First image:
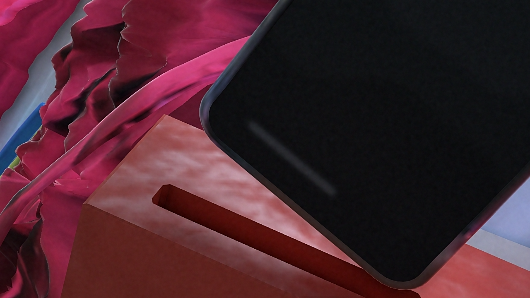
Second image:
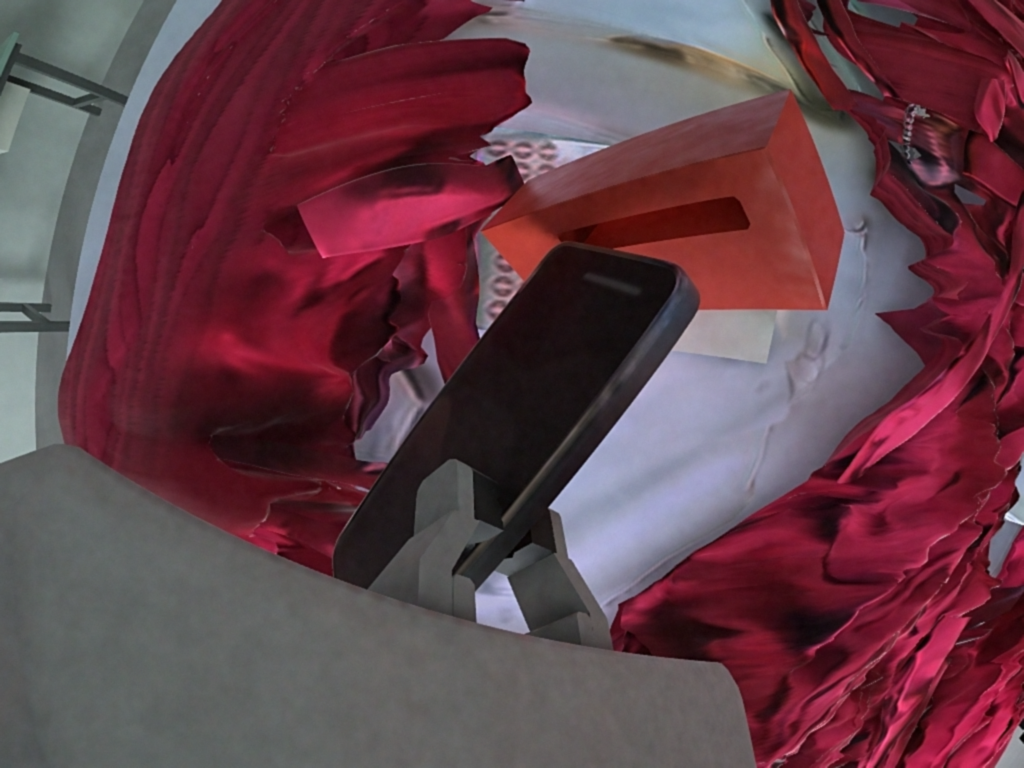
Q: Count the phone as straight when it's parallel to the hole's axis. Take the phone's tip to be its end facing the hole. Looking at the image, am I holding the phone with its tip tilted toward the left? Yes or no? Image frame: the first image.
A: Yes
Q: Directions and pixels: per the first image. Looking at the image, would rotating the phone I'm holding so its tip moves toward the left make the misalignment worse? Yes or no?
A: Yes
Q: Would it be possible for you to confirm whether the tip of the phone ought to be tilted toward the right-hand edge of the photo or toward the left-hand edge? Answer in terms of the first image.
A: It ought to be tilted toward the right-hand edge.
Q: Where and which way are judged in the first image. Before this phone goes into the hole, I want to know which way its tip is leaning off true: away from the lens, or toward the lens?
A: Toward the lens
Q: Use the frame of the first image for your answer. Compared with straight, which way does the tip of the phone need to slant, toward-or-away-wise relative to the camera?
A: Away from the camera
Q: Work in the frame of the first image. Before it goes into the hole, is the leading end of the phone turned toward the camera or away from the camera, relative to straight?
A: toward
